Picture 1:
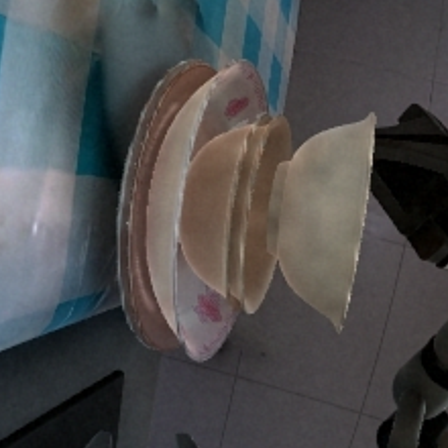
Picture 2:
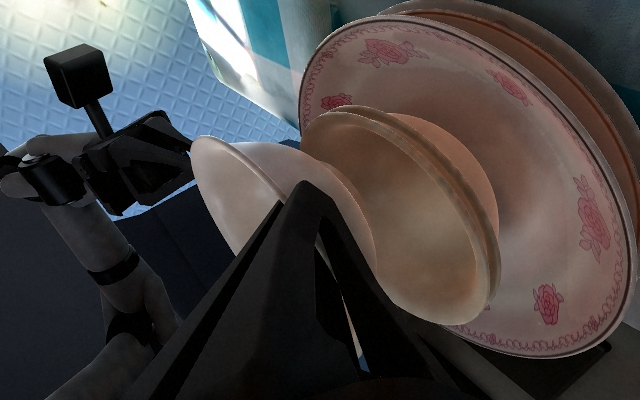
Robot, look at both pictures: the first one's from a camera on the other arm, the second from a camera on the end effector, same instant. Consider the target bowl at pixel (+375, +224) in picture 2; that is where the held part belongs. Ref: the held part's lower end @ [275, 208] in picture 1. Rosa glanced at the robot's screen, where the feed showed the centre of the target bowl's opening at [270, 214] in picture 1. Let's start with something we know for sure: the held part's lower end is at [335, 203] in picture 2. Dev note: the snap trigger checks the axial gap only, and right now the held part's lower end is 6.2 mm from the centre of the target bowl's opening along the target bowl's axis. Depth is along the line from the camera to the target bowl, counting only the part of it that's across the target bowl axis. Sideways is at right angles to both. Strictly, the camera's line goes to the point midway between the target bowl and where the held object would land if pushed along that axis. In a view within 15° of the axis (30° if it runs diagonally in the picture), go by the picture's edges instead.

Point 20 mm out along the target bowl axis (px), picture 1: [305, 221]
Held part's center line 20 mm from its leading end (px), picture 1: [314, 214]
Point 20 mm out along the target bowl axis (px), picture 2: [344, 249]
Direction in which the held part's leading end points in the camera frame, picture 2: [0.73, -0.52, 0.44]
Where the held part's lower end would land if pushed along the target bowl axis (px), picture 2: [344, 196]
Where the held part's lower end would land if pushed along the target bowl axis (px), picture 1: [263, 205]
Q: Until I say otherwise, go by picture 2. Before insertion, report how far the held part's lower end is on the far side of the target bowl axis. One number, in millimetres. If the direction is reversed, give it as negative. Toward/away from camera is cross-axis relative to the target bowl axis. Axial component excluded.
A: +8.9
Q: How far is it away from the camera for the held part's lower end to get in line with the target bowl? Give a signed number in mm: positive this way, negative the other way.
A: -8.9
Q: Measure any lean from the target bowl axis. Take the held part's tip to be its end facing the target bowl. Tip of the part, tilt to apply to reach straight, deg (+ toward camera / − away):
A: 3°
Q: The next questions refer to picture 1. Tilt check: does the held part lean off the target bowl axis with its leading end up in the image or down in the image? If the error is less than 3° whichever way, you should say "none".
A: none
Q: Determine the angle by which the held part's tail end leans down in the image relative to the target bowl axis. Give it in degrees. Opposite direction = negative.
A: -2
